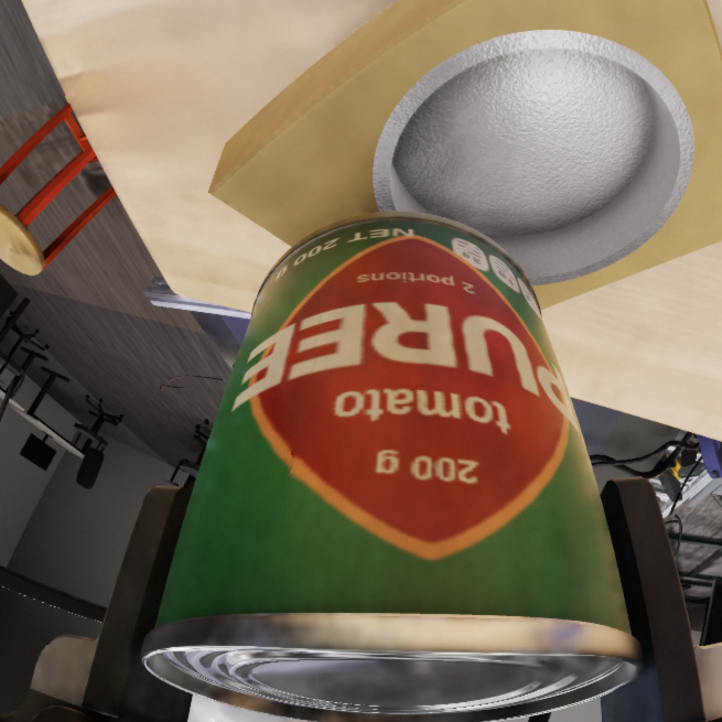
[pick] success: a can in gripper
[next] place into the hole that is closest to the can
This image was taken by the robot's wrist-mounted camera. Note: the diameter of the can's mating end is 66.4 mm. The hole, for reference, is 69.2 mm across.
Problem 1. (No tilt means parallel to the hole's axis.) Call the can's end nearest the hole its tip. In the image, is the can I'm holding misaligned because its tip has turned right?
No

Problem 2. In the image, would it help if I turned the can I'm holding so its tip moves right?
Yes

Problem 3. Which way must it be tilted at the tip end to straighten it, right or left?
right

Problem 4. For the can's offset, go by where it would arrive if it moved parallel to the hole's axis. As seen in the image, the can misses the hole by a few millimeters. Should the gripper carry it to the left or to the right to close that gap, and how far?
To the right, 38.4 mm

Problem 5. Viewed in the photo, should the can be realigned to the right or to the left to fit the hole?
Right

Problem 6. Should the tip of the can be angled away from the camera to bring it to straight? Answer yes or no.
no

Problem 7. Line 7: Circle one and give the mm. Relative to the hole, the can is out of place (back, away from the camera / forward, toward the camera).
Back, away from the camera, 16.6 mm
